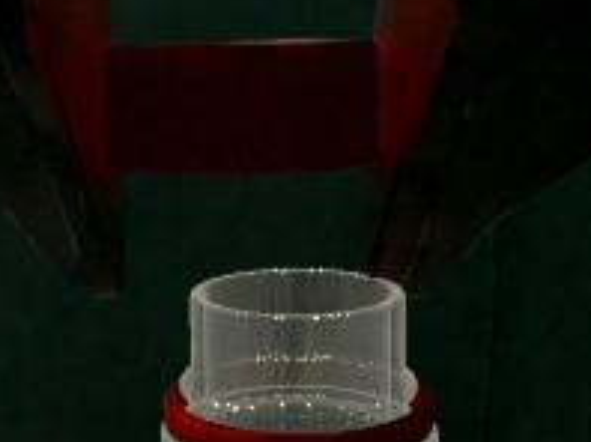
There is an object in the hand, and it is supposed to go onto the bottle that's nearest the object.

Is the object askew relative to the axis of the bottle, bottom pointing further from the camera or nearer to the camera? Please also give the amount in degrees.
1 degree nearer

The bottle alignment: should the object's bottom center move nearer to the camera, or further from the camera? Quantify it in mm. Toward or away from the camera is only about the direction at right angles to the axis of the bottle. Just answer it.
0.6 mm nearer

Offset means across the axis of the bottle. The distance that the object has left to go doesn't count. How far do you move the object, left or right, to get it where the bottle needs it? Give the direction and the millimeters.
6.1 mm right

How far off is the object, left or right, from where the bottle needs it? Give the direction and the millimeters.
6.1 mm left
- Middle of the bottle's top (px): (296, 290)
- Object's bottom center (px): (241, 159)
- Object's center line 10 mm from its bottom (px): (239, 71)
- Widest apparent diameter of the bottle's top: 214 px
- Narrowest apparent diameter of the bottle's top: 48 px
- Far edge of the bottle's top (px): (293, 268)
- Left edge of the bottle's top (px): (189, 291)
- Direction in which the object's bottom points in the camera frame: [0.03, 0.99, 0.14]
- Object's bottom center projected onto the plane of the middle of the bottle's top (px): (243, 289)
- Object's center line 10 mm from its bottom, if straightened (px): (239, 72)
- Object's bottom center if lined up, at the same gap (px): (294, 159)
